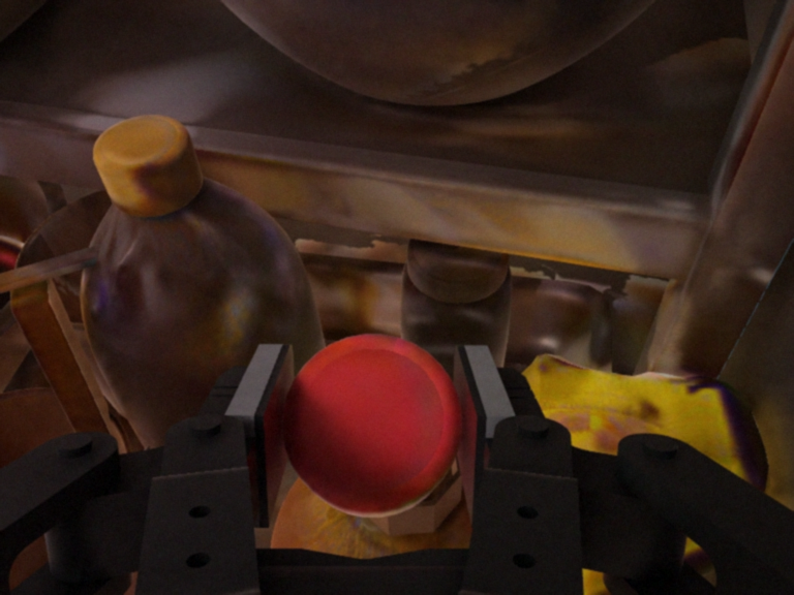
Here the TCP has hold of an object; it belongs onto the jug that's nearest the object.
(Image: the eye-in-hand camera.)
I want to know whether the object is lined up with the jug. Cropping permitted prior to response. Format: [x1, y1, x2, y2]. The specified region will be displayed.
[200, 265, 530, 595]
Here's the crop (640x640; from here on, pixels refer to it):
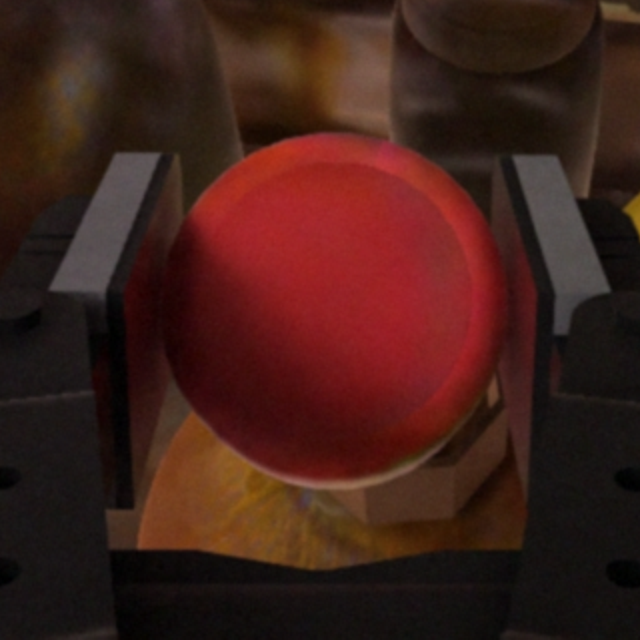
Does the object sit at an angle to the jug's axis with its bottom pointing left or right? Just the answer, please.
left
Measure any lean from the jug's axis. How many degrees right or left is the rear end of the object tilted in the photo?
2° right.
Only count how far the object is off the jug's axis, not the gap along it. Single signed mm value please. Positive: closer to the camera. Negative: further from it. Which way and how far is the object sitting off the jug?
7.7
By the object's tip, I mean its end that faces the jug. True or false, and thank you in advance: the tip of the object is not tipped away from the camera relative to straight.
False
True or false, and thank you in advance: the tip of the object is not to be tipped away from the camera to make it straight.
True
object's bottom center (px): (336, 328)
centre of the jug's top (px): (400, 369)
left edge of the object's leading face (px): (180, 340)
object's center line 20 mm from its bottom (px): (336, 299)
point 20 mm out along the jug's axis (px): (396, 290)
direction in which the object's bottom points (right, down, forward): [-0.03, 0.33, 0.94]
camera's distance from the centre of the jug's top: 18.9 cm
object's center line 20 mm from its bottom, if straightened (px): (325, 231)
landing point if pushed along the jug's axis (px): (347, 428)
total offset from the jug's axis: 10.7 mm
